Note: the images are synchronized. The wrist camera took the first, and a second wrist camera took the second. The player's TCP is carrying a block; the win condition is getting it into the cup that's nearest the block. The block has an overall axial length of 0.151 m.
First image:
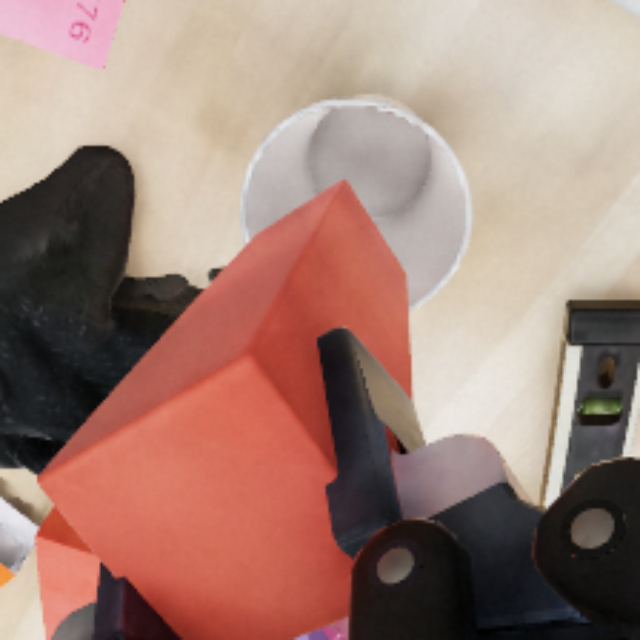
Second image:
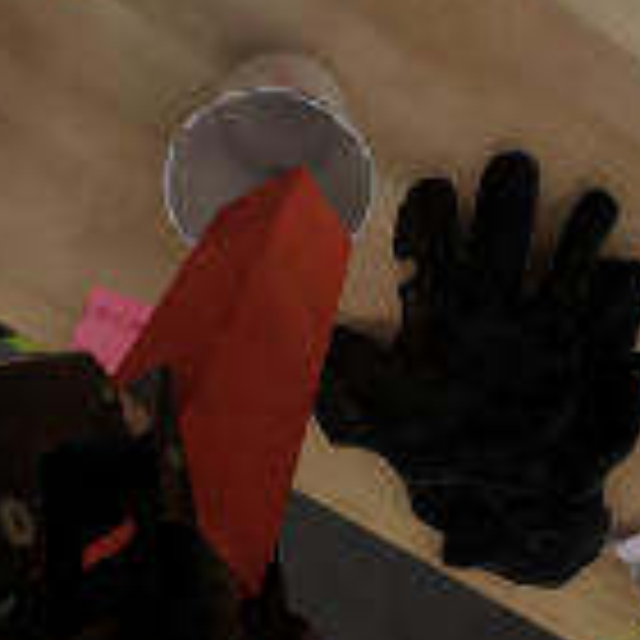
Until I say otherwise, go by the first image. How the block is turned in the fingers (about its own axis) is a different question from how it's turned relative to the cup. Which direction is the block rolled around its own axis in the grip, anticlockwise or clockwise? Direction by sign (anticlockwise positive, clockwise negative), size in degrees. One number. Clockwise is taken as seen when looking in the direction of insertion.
1
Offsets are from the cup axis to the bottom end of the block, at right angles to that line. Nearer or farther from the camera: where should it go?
nearer
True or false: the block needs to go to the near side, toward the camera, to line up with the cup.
True
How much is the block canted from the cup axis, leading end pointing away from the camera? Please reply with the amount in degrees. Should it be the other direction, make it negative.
8
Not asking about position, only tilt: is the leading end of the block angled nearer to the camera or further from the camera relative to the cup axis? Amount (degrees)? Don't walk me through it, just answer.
Further, 8°
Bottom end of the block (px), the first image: (330, 255)
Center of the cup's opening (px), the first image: (353, 217)
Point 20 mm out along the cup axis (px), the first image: (347, 237)
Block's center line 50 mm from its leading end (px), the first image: (312, 301)
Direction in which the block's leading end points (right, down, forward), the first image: [0.07, -0.25, 0.97]
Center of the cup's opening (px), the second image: (267, 191)
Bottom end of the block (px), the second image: (286, 225)
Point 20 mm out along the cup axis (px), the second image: (263, 215)
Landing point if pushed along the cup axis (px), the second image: (288, 206)
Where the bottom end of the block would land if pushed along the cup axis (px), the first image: (335, 239)
